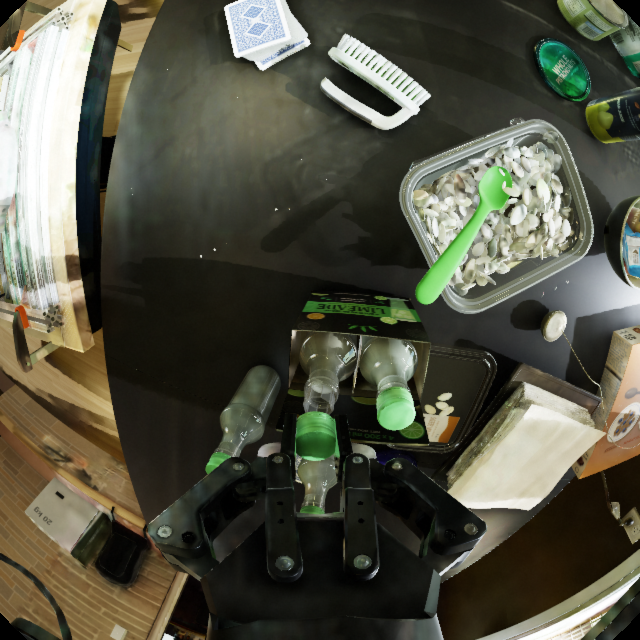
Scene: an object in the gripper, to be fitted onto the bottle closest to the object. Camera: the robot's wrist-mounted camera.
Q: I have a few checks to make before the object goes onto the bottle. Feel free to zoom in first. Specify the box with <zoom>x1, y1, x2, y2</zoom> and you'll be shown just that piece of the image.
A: <zoom>260, 390, 360, 490</zoom>
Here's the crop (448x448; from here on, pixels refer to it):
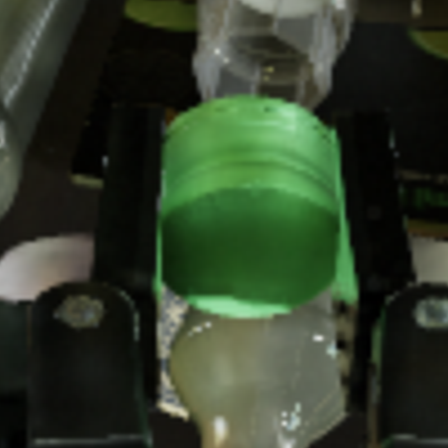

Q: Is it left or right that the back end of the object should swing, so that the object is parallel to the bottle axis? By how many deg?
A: left, 9.2°

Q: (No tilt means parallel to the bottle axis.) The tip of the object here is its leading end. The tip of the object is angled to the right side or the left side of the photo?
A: It is angled to the left side.

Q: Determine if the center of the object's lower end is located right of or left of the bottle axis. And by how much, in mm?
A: right, 0.4 mm

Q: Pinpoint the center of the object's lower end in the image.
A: x=245, y=163

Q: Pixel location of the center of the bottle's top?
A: x=260, y=79

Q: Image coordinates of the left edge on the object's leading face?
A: x=152, y=154

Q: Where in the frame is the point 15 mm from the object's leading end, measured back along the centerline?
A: x=248, y=243

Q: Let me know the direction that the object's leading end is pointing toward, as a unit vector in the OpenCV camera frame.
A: [-0.04, -0.39, 0.92]

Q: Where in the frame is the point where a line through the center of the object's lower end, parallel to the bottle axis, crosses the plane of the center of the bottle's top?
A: x=263, y=78

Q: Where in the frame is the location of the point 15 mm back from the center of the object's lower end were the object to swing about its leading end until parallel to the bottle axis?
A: x=229, y=241
